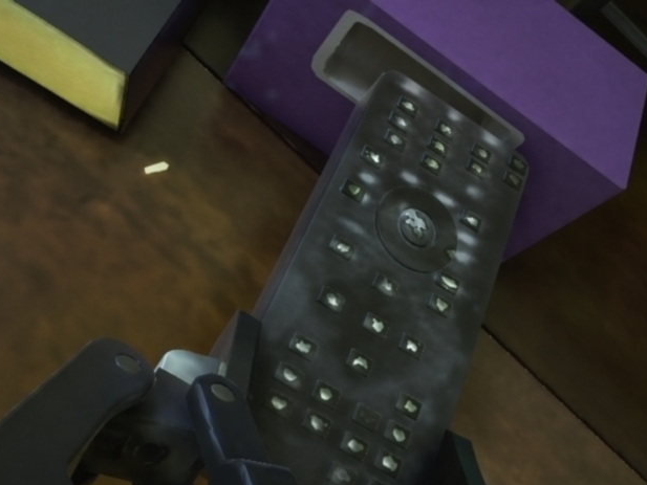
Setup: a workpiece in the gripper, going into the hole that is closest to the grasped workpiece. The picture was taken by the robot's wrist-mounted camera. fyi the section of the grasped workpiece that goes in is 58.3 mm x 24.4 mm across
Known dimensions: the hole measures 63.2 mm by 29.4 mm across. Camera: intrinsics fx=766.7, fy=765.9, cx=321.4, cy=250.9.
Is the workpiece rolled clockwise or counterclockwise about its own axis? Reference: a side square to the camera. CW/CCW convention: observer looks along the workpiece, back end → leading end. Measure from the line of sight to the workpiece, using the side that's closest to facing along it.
clockwise
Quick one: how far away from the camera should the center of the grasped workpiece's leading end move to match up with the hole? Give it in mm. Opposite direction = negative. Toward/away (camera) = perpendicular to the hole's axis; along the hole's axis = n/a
-2.5
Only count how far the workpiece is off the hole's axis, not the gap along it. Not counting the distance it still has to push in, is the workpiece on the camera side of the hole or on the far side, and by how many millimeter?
On the far side, 2.5 mm.
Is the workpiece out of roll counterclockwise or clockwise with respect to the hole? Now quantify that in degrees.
counterclockwise, 1°
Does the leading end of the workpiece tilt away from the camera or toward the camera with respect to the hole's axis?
toward
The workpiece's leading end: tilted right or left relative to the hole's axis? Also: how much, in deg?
left, 1°
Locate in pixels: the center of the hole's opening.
(414, 101)
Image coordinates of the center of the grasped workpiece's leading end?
(444, 129)
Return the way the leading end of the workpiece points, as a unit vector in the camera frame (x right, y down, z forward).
[0.36, -0.77, 0.52]
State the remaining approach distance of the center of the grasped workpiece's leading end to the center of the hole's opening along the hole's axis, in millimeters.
3.6 mm
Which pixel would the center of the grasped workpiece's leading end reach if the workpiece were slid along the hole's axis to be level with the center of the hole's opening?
(447, 122)
